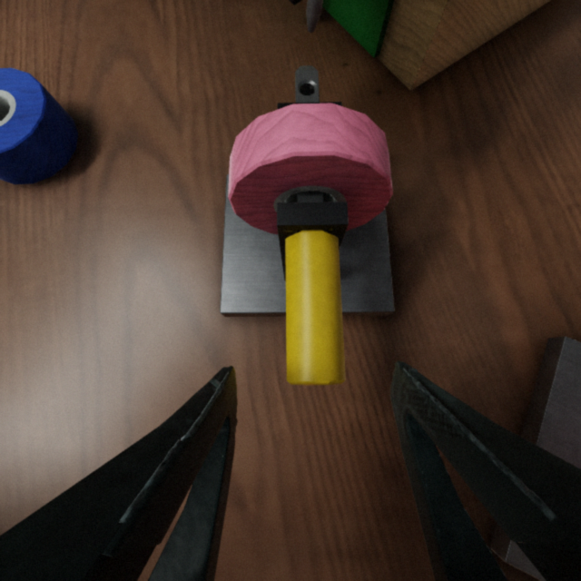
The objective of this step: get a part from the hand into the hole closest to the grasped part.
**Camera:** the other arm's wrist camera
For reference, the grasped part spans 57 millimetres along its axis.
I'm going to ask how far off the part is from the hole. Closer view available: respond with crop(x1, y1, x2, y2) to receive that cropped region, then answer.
crop(230, 0, 390, 160)
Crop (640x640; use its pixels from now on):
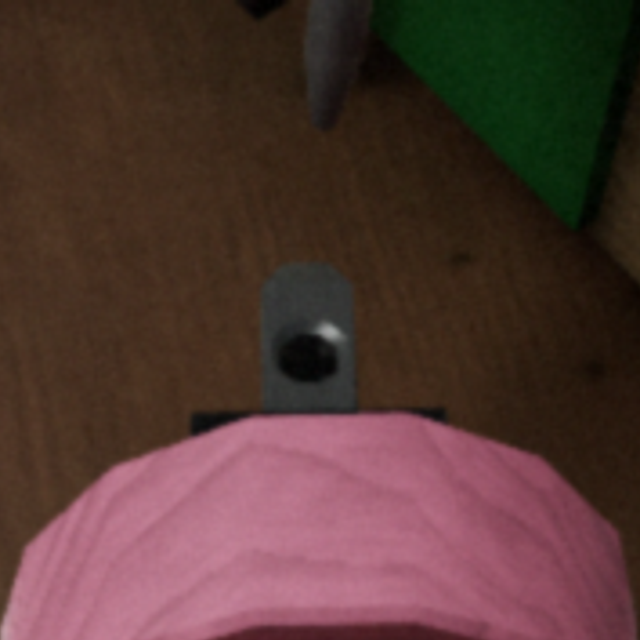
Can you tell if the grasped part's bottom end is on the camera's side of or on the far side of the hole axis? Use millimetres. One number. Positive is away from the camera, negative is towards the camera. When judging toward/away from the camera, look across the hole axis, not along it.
0.1
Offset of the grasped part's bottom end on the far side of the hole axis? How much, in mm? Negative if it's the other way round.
0.1
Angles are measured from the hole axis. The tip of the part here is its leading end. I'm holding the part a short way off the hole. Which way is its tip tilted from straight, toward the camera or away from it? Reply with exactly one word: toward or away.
toward
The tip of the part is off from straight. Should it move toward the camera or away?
away
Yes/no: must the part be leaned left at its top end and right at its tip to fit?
yes
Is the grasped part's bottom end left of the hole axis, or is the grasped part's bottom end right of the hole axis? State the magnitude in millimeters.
0.5 mm right
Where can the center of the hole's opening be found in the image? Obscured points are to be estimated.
(309, 351)
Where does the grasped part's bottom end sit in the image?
(322, 125)
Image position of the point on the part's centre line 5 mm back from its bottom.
(331, 64)
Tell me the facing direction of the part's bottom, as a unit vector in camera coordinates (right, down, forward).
[-0.11, 0.40, 0.91]
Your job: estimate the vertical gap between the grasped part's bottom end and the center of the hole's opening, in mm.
25.4
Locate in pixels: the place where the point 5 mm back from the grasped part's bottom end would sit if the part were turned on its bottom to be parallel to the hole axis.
(325, 70)
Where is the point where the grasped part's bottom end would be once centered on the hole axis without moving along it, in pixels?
(317, 126)
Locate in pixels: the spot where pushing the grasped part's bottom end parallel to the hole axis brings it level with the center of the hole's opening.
(313, 351)
